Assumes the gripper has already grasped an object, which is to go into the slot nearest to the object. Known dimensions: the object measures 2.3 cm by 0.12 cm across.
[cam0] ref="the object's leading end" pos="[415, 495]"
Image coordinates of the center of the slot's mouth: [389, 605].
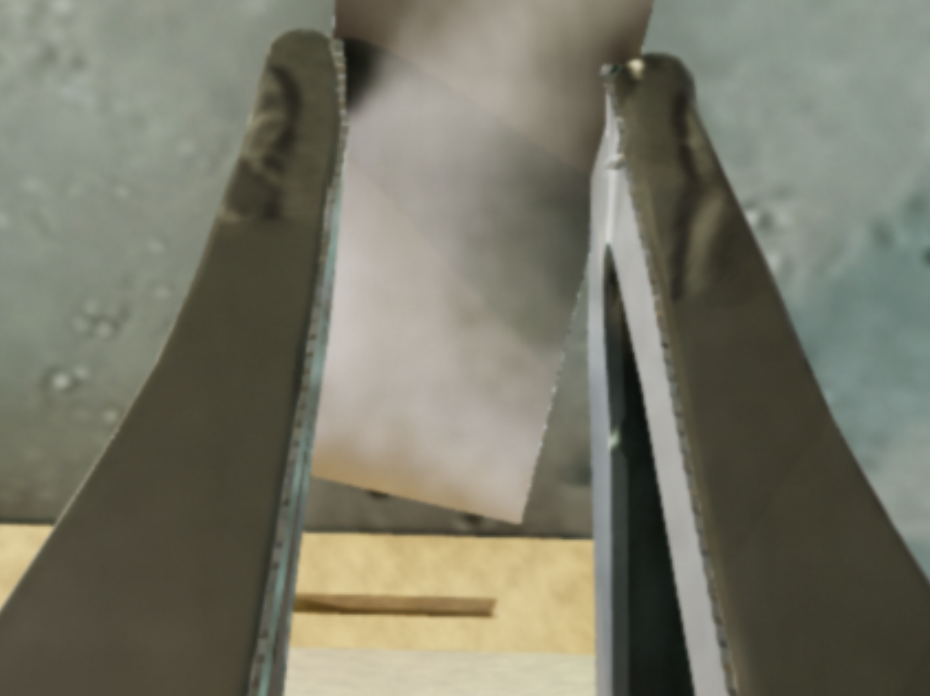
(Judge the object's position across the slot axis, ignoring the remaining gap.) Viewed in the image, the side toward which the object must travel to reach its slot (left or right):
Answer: Left

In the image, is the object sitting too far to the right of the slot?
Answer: Yes

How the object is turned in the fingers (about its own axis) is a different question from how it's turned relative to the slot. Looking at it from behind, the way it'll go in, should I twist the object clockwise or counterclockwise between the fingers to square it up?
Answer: counterclockwise

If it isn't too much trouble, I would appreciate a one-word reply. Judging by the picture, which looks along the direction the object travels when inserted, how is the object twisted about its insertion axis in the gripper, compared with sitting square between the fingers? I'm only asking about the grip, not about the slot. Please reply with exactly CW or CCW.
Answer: CW

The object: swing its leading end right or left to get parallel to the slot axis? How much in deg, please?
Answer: Right, 1 degree

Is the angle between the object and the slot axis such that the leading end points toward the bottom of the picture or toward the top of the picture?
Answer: Down

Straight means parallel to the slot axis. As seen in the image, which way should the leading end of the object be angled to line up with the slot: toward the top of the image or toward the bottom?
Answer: top

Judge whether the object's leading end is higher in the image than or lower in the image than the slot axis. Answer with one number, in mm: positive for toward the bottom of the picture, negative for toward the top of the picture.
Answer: -9

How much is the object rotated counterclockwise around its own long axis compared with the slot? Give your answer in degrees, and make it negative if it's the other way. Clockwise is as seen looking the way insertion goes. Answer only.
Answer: -12

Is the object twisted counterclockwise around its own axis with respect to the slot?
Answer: No
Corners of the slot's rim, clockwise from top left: [280, 592], [498, 598], [498, 618], [279, 612]
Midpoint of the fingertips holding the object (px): [476, 76]
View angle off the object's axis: 26 degrees

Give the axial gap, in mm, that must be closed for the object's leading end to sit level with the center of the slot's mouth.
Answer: Hard to tell when looking along the axis: probably 0 to 17 mm. A side view would help.
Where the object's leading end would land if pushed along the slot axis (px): [412, 518]
